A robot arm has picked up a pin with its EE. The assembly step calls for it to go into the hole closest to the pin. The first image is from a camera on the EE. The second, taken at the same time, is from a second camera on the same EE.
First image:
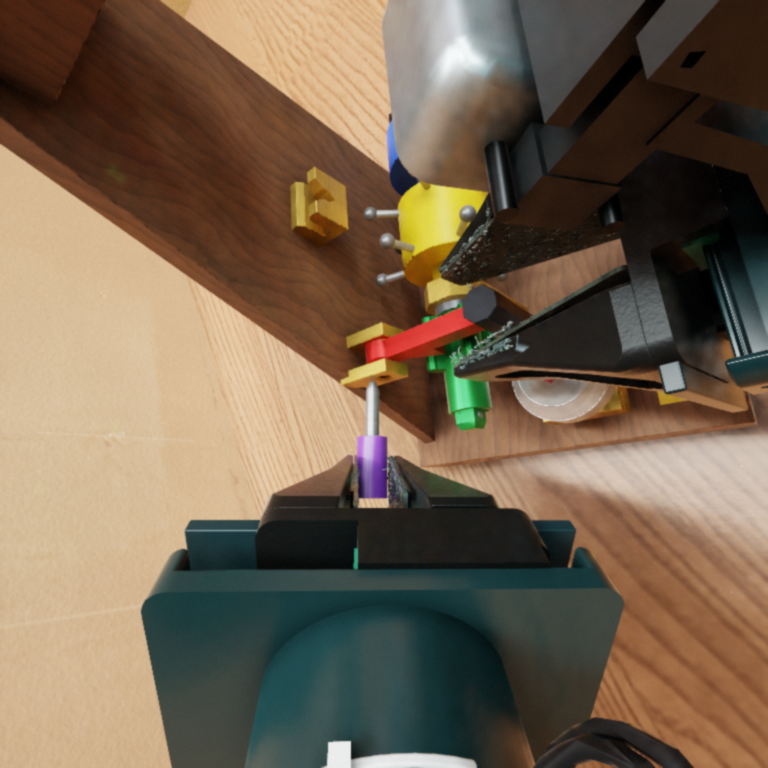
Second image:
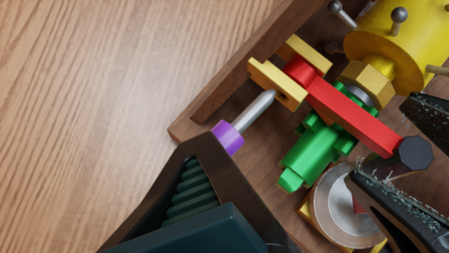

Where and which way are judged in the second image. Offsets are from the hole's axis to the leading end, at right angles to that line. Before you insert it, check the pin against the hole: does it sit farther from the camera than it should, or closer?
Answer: Closer

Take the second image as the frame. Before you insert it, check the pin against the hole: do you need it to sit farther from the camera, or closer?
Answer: Farther

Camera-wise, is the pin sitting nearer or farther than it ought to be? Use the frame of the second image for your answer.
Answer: nearer

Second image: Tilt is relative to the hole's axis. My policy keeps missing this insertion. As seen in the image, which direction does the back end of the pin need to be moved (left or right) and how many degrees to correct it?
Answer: Right, 4 degrees

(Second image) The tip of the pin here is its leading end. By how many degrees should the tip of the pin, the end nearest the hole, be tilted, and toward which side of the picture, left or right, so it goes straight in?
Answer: 4° to the left

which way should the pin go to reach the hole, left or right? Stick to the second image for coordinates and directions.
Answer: right

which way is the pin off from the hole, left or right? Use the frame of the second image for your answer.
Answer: left

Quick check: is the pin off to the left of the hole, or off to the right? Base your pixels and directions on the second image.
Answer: It's off to the left.

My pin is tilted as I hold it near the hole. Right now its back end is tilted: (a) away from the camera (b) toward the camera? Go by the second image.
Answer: b

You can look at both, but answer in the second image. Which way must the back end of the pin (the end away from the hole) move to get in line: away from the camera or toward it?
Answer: Away from the camera
